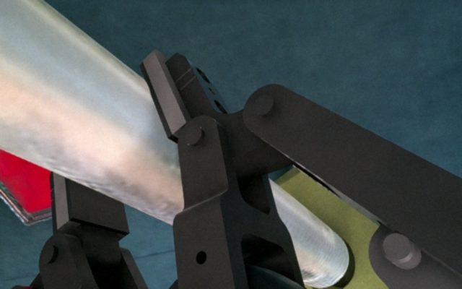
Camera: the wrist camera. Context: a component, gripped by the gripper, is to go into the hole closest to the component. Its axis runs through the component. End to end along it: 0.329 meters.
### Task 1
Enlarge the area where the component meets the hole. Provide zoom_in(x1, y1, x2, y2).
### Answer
zoom_in(280, 189, 380, 289)
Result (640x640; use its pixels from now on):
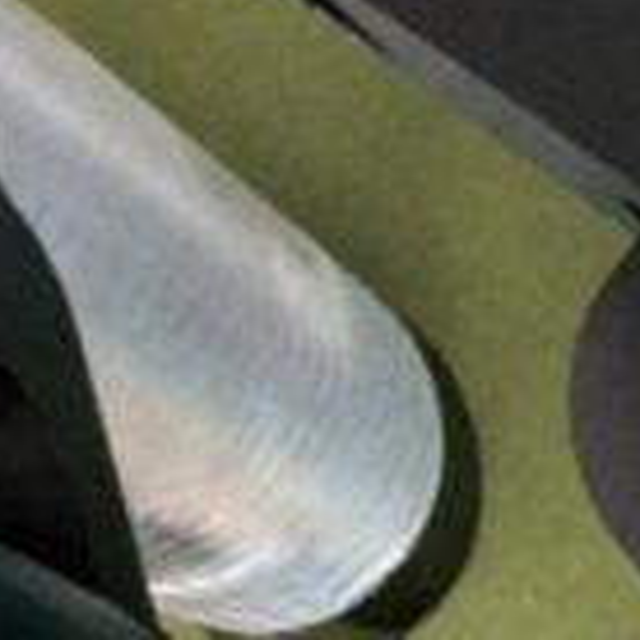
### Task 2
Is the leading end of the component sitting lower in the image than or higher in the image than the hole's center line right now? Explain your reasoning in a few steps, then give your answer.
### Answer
Leading end at (268, 446), hole at (287, 462)
Gap along the axis ≈ 5.8 mm
Pushed straight in, it lands at (291, 443)
Its miss has a component of 18.5 px toward the top of the picture
Scale that way ≈ 10.88 px/mm
Offset = 18.5 / 10.88 = 1.7 mm
Answer: higher
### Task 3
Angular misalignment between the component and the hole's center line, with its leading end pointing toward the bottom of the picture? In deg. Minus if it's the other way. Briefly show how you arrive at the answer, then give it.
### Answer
Leading end at (268, 446)
20 mm back along its center line: (179, 392)
If it were straight, that would be at (179, 457)
The difference has a component of 64.6 px toward the top of the picture
At about 11.79 px/mm, that's 64.6 / 11.79 = 5.5 mm
Its tail end leans asin(5.5 / 20) = 16° that way, so its leading end points toward the bottom of the picture
Answer: +16
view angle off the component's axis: 26°
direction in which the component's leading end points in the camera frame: [0.57, 0.45, 0.69]
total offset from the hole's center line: 1.9 mm
